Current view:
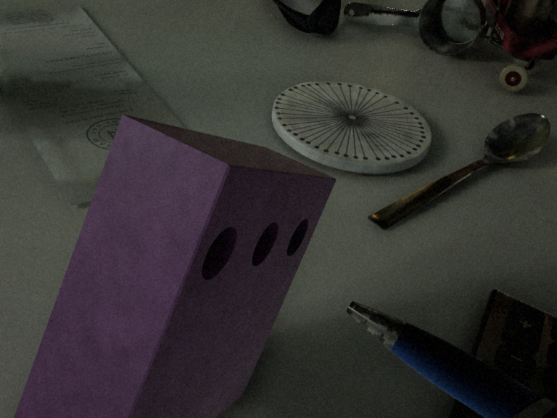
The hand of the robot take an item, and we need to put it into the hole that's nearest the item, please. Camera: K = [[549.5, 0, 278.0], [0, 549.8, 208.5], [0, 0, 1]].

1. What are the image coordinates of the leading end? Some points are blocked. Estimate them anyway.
(349, 306)
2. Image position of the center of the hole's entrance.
(265, 244)
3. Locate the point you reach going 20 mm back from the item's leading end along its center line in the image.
(417, 348)
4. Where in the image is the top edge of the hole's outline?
(276, 222)
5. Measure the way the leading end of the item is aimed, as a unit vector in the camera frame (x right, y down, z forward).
[-0.83, -0.49, 0.26]
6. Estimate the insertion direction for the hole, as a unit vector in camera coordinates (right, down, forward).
[-0.85, -0.42, 0.32]
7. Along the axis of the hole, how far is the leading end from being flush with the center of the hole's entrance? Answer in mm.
27.0 mm
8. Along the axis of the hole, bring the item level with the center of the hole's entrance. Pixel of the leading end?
(262, 260)
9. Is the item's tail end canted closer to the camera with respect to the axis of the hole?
no
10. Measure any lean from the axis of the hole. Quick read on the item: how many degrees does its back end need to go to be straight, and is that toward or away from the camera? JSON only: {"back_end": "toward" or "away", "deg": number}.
{"back_end": "toward", "deg": 4}
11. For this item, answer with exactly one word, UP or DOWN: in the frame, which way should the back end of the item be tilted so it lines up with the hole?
UP
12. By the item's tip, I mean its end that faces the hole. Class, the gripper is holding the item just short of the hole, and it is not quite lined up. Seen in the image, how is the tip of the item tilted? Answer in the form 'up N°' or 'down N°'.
up 4°
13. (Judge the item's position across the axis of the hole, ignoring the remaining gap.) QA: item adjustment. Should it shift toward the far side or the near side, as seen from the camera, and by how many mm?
Near side, 4.5 mm
